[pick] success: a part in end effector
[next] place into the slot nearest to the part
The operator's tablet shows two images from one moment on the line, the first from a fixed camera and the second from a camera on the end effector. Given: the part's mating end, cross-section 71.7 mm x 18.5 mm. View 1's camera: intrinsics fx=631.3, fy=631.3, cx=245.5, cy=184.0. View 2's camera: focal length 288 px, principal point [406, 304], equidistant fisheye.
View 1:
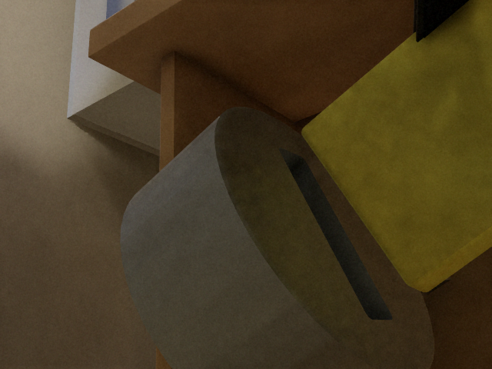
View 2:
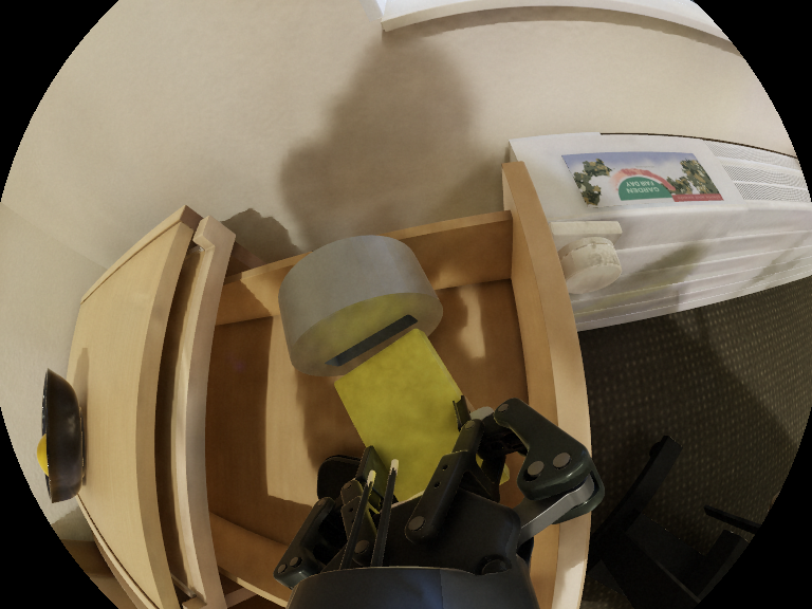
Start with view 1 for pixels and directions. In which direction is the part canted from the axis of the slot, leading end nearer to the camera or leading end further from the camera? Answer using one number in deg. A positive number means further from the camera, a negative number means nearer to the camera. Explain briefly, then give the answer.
If it were straight, the part would be seen about 73° from end-on
It's seen about 82° from end-on
Its back end leans 82 - 73 = 9° further from the camera, so its leading end points nearer to the camera
=> -9
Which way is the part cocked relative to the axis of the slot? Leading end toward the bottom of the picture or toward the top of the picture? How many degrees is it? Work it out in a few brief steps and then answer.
Leading end at [357, 208]
50 mm back along its center line: [476, 114]
If it were straight, that would be at [479, 117]
The difference has a component of 4.0 px toward the top of the picture
At about 3.14 px/mm, that's 4.0 / 3.14 = 1.3 mm
Its back end leans asin(1.3 / 50) = 1° that way, so its leading end points toward the bottom of the picture
=> 1 degree down
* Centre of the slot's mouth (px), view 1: [332, 229]
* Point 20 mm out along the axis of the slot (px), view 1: [377, 196]
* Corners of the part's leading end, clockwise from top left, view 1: [296, 130], [317, 146], [424, 296], [407, 288]
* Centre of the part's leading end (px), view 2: [376, 357]
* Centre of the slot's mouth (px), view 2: [370, 343]
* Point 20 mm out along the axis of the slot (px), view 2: [379, 368]
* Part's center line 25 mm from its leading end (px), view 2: [394, 388]
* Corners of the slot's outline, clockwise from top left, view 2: [323, 363], [408, 313], [418, 321], [338, 366]
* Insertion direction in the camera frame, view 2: [-0.38, -0.81, 0.45]
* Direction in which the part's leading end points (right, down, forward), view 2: [-0.50, -0.79, 0.35]
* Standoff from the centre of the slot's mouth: 11.5 mm
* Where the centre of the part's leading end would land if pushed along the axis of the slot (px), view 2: [371, 342]
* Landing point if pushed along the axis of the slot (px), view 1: [332, 227]
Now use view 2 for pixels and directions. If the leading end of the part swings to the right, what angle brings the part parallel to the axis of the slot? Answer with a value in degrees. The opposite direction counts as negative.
7
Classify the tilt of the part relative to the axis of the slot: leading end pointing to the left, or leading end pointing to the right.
Left
